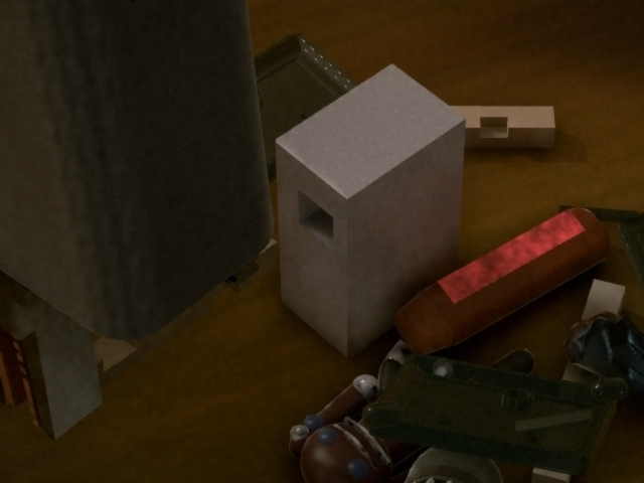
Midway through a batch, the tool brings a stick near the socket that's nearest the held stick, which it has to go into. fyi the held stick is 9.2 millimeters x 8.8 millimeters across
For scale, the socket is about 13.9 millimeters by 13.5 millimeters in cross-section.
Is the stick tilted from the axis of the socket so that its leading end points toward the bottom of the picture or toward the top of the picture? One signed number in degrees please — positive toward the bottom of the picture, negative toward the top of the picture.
0

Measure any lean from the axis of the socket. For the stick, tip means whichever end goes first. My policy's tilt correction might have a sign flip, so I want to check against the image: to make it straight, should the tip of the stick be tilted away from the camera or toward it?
The tip should be tilted toward the camera.

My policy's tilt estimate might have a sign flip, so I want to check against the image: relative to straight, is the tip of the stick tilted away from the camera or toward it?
The tip is tilted away from the camera.

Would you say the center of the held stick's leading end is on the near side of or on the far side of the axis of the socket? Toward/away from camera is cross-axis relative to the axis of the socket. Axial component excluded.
Near side

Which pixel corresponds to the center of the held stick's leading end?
(263, 246)

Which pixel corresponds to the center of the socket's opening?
(315, 220)

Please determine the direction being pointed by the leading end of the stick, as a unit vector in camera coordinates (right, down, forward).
[0.66, -0.46, 0.60]

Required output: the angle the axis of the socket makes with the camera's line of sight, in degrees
64

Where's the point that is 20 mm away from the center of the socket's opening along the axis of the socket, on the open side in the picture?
(259, 258)

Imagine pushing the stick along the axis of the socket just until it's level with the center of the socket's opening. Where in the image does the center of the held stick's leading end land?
(320, 207)
